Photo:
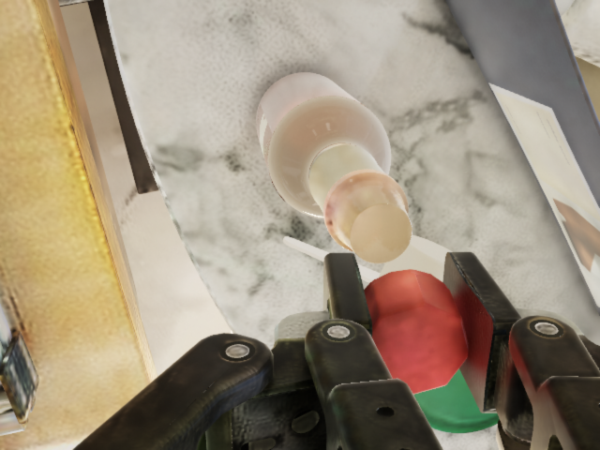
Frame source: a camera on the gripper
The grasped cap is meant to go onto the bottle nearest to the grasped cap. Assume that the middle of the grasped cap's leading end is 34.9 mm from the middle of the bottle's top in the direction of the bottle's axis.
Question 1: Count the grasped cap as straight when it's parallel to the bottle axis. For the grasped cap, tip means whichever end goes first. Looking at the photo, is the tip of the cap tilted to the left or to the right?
To the right.
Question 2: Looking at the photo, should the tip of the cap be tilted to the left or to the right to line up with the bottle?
To the left.
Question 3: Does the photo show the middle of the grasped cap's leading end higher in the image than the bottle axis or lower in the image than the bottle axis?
Lower
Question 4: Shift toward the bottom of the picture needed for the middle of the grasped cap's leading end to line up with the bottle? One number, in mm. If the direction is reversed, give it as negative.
-7.2
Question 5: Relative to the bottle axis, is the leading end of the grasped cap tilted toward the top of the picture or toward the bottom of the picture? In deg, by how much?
Up, 7.5°
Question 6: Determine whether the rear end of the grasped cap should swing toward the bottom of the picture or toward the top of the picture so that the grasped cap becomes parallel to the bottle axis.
Up
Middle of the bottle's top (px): x=381, y=234
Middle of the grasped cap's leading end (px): x=403, y=314
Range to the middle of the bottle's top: 19.4 cm
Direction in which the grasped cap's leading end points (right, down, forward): [-0.04, -0.45, 0.89]
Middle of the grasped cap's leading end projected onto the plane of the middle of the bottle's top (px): x=371, y=258
